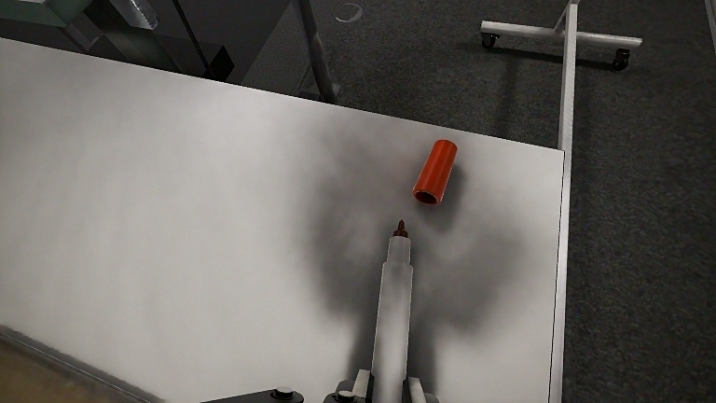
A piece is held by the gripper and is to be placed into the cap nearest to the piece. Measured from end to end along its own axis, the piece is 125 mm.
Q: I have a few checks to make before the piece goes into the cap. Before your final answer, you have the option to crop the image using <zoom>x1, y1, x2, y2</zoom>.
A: <zoom>350, 180, 450, 280</zoom>
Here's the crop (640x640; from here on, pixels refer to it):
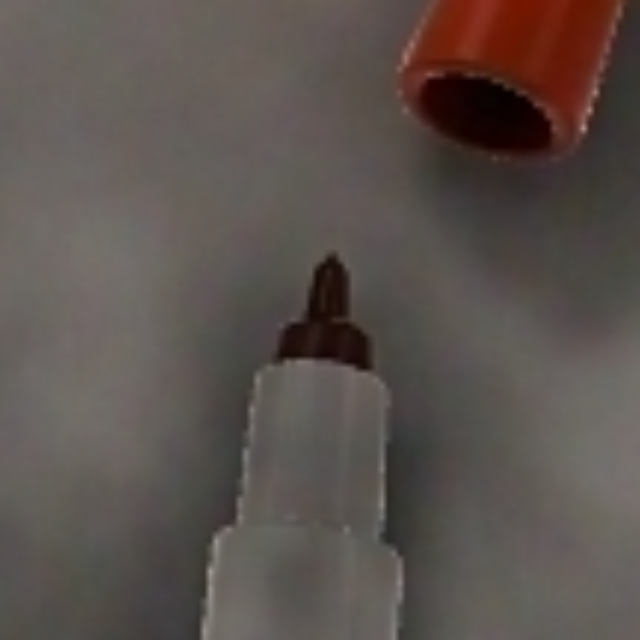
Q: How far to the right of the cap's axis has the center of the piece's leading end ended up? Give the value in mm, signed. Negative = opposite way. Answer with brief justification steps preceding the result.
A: Leading end at (333, 250), cap at (485, 115)
Gap along the axis ≈ 15.4 mm
Pushed straight in, it lands at (394, 99)
Its miss has a component of 89.8 px to the left
Scale that way ≈ 11.59 px/mm
Offset = 89.8 / 11.59 = 7.7 mm
Answer: -7.7
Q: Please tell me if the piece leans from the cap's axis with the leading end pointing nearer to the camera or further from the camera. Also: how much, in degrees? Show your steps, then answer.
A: If it were straight, the piece would be seen about 69° from end-on
It's seen about 65° from end-on
Its back end leans 69 - 65 = 4° nearer to the camera, so its leading end points further from the camera
Answer: Further, 4°
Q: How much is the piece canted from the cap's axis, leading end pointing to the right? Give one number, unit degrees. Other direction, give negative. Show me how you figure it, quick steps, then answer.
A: Leading end at (333, 250)
30 mm back along its center line: (302, 597)
If it were straight, that would be at (200, 574)
The difference has a component of 103.6 px to the right
At about 12.77 px/mm, that's 103.6 / 12.77 = 8.1 mm
Its back end leans asin(8.1 / 30) = 16° that way, so its leading end points to the left
Answer: -16
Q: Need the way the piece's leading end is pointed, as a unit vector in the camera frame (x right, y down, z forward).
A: [0.15, -0.88, 0.45]
